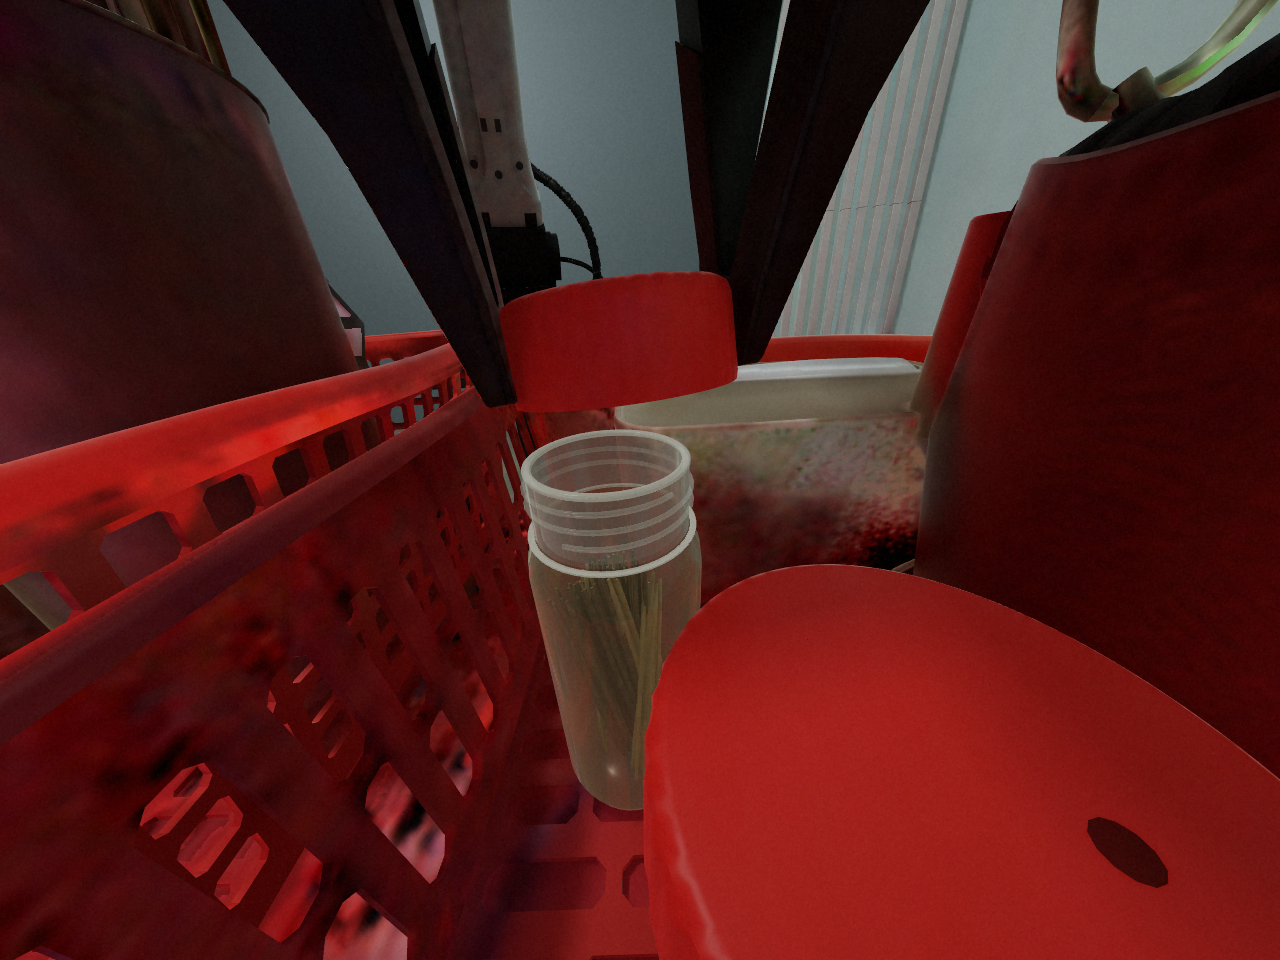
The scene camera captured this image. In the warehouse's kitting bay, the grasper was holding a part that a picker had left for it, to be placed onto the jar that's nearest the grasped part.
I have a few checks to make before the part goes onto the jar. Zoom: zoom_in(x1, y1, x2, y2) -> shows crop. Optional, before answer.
zoom_in(450, 150, 850, 550)
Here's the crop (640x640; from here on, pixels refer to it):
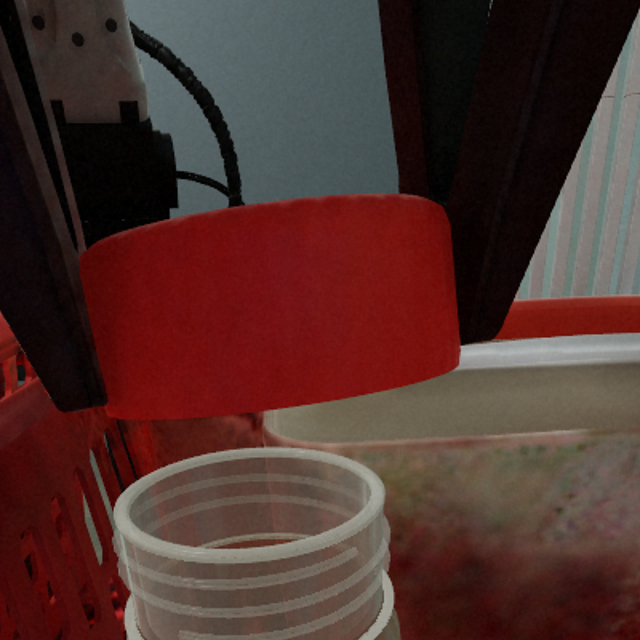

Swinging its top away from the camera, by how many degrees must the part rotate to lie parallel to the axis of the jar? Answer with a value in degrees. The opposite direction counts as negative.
-7

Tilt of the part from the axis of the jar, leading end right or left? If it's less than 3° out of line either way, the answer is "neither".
Right

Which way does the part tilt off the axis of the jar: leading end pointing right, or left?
Right

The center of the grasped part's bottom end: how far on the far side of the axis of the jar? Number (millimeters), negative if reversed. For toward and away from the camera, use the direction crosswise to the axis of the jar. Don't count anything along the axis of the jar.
2.7

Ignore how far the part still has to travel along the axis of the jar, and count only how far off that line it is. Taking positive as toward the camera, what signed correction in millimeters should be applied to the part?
+2.7 mm

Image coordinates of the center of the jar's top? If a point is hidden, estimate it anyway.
x=250, y=489

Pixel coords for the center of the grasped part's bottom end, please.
x=282, y=383

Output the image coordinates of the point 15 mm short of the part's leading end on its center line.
x=263, y=251

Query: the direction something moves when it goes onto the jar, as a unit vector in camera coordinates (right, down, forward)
[0.05, 0.89, 0.44]

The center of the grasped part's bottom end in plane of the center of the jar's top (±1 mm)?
No

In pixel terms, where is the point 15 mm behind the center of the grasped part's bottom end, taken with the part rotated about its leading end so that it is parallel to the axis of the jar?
x=273, y=249

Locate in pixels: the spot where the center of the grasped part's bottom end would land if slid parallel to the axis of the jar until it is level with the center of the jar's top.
x=288, y=478
